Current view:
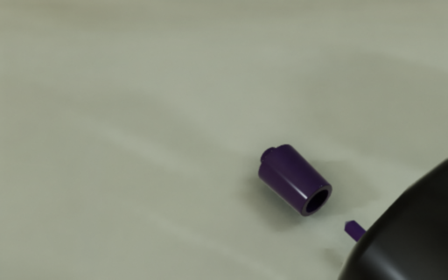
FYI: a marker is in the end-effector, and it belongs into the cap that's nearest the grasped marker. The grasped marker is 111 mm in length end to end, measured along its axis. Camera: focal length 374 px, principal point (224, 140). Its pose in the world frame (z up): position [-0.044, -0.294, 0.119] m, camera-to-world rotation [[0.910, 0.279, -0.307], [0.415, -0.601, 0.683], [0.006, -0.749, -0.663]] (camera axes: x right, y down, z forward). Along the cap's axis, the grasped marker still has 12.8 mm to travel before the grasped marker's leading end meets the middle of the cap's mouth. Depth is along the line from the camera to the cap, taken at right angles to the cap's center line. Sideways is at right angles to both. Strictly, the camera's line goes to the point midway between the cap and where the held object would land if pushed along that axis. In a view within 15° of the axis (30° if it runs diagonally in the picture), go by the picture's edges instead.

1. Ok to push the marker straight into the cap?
Yes. It's lined up and straight, so push it straight in.

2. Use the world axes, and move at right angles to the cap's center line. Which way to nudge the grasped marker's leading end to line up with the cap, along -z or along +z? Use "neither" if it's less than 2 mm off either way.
neither

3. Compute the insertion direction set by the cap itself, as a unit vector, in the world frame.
[-0.85, 0.53, 0.01]

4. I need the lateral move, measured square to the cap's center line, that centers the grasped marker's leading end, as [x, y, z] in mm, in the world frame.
[-0.3, -0.5, -1.5]

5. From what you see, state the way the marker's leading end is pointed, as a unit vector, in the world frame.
[-0.84, 0.54, 0.00]

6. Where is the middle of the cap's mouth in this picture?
(317, 201)

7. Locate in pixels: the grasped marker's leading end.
(345, 221)

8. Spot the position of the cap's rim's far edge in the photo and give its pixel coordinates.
(321, 204)

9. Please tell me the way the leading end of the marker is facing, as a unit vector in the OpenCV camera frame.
[-0.54, -0.56, 0.63]

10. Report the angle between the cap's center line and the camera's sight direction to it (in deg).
68.3 degrees

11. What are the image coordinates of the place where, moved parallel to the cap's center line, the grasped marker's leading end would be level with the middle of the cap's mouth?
(319, 197)
